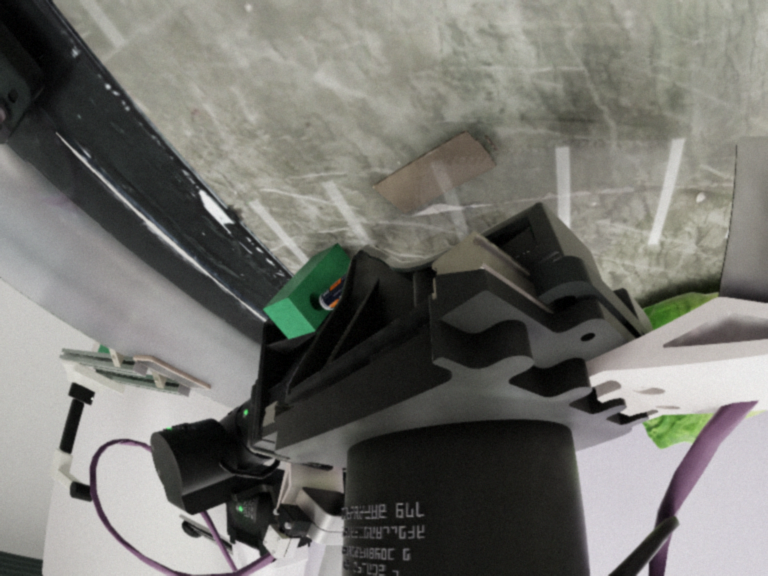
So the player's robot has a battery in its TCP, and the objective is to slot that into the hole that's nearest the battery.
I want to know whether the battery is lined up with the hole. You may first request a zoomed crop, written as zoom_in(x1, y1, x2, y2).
zoom_in(270, 250, 370, 350)
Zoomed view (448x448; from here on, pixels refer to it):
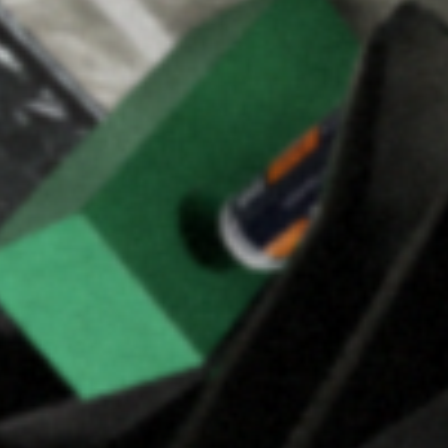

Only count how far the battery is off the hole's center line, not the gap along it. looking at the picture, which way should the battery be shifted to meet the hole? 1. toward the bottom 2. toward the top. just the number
2

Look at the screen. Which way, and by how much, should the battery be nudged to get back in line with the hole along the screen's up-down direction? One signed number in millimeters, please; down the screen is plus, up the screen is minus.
-2.1 mm

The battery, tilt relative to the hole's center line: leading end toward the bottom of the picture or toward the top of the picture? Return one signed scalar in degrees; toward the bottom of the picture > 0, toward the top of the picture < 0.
12

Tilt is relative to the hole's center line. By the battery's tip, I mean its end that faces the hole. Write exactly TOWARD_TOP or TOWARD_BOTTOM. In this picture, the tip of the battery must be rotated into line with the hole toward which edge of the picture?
TOWARD_TOP

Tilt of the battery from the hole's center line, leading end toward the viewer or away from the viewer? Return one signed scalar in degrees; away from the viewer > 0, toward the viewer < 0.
3

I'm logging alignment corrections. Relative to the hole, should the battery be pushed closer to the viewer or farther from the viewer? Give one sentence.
It should be pushed closer to the viewer.

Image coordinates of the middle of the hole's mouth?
(215, 228)

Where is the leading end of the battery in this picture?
(255, 232)

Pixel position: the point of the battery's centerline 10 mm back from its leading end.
(299, 196)

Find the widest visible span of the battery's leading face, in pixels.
86

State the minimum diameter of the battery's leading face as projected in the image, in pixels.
65

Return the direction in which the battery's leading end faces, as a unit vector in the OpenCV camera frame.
[-0.61, 0.43, 0.66]

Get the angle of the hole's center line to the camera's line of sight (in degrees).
41

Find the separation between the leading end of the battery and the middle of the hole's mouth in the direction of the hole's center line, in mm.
2.6

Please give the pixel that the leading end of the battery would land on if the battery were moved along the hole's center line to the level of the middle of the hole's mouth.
(241, 237)
